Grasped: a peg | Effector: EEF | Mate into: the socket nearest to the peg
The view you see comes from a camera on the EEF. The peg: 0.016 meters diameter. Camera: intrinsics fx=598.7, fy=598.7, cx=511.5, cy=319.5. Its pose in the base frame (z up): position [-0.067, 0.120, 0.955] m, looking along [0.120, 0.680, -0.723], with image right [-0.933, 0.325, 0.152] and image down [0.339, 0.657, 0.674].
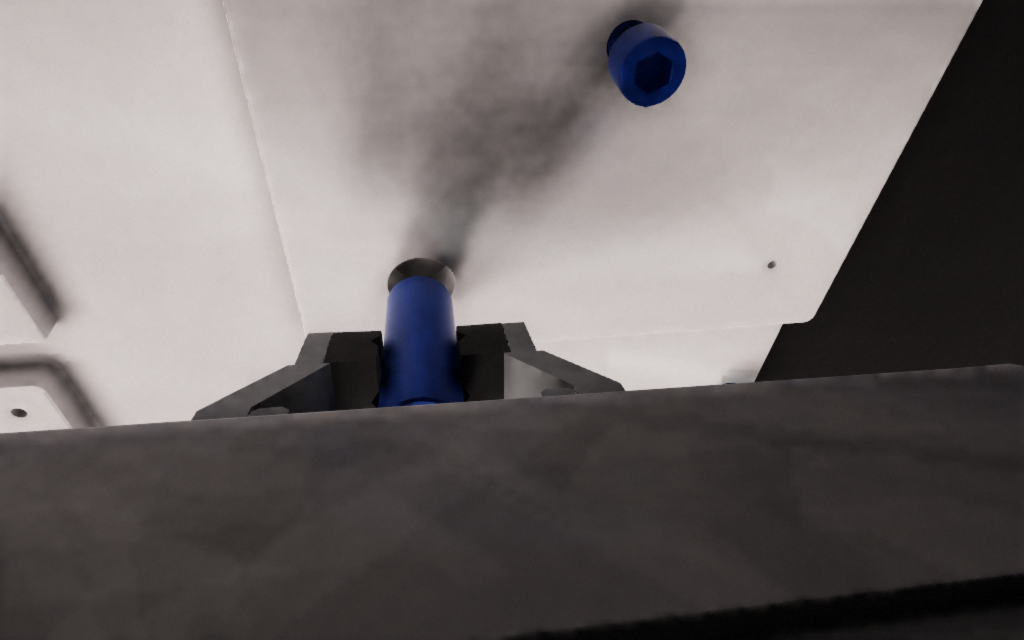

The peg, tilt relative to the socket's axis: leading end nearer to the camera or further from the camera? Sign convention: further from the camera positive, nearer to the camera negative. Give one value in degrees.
+12.5

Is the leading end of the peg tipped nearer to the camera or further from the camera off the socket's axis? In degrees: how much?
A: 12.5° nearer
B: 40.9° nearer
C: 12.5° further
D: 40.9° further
C

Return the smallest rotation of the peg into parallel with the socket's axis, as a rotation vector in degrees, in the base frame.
[-12, 4, 0]

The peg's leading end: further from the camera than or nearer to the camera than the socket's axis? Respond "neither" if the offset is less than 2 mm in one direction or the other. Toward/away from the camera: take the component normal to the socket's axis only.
neither

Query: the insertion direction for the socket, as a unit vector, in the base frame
[0.00, 0.00, -1.00]

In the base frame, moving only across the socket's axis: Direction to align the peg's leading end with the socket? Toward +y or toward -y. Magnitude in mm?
1.1 mm -y

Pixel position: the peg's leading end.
[419, 304]

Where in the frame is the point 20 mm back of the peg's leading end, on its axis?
[420, 347]

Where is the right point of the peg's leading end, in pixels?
[452, 302]

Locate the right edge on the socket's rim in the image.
[455, 283]

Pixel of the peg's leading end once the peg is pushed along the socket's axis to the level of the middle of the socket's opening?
[418, 289]

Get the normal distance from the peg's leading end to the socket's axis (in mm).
1.7
